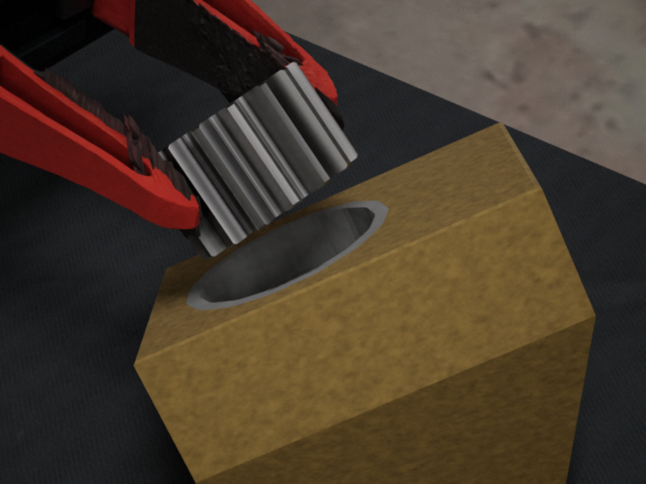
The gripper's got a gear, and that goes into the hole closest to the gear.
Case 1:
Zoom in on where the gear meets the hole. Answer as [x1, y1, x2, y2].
[160, 70, 520, 430]
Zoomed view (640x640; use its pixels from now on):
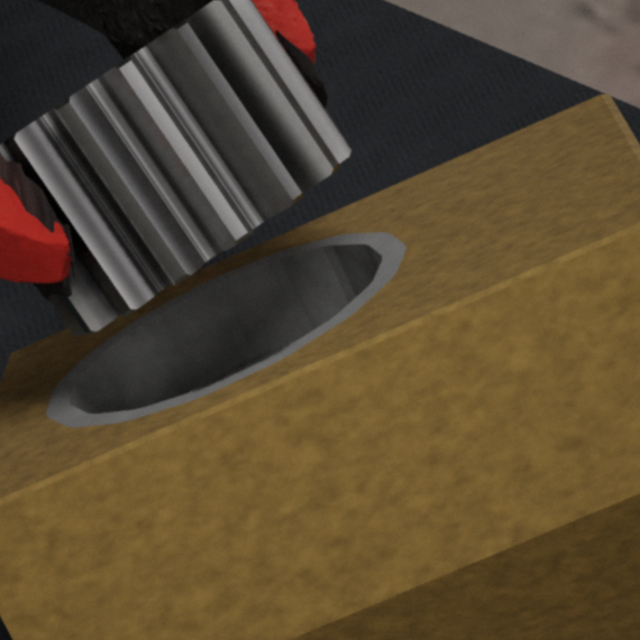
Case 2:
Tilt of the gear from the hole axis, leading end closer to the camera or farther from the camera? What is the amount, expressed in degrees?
closer, 9 deg
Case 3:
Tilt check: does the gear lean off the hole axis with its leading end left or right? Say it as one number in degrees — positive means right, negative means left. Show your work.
Leading end at (214, 244)
20 mm back along its center line: (126, 114)
If it were straight, that would be at (147, 104)
The difference has a component of 23.4 px left
At about 7.95 px/mm, that's 23.4 / 7.95 = 2.9 mm
Its rear end leans asin(2.9 / 20) = 8° that way, so its leading end points right
So: 8
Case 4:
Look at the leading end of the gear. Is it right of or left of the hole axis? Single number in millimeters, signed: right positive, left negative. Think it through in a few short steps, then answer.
Leading end at (214, 244), hole at (224, 325)
Gap along the axis ≈ 10.7 mm
Pushed straight in, it lands at (250, 317)
Its miss has a component of 26.3 px right
Scale that way ≈ 7.77 px/mm
Offset = 26.3 / 7.77 = 3.4 mm
So: 3.4
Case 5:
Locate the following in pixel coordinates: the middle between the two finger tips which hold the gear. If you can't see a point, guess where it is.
(212, 183)
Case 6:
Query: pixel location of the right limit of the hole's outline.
(379, 251)
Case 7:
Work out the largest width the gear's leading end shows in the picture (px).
331 px
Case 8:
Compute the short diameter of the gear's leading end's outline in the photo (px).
24 px
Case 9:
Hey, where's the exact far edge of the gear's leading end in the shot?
(212, 232)
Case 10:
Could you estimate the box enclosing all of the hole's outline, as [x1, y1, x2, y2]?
[70, 244, 381, 413]
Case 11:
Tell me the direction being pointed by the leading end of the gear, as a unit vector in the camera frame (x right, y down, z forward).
[0.56, 0.82, 0.11]
